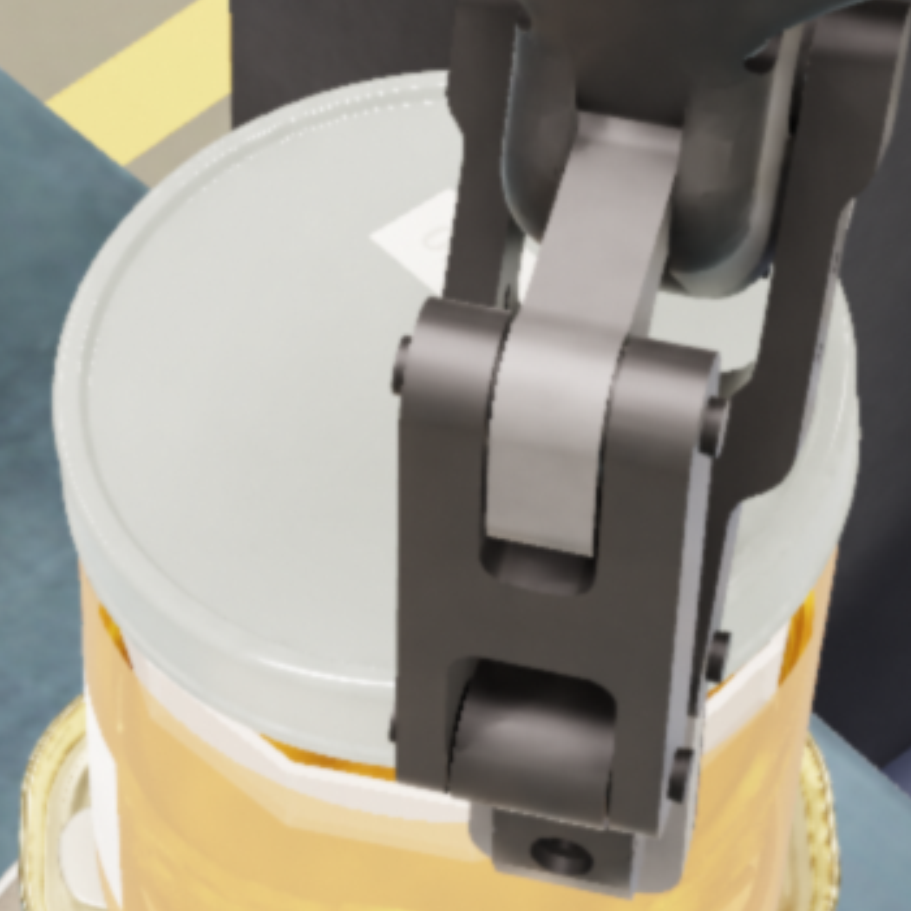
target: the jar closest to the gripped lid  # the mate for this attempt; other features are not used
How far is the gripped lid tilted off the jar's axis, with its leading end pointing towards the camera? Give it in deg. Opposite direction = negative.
0

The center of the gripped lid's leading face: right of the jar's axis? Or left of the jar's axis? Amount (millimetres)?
left, 0.2 mm

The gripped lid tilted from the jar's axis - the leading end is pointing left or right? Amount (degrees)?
right, 5°

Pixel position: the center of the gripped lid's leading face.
(458, 439)

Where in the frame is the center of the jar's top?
(456, 508)

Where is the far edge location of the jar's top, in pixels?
(471, 238)

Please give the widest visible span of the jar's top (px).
702 px

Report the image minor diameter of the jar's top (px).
561 px

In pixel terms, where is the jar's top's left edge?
(104, 488)

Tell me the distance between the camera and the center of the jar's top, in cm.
47.8 cm

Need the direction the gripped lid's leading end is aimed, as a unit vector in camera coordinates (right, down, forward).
[0.07, 0.59, 0.80]

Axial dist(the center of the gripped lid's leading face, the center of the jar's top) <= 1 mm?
no

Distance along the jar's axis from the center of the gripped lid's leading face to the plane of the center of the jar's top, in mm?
11.8 mm

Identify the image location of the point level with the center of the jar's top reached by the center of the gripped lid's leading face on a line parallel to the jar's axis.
(455, 505)

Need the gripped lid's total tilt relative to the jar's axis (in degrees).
5°
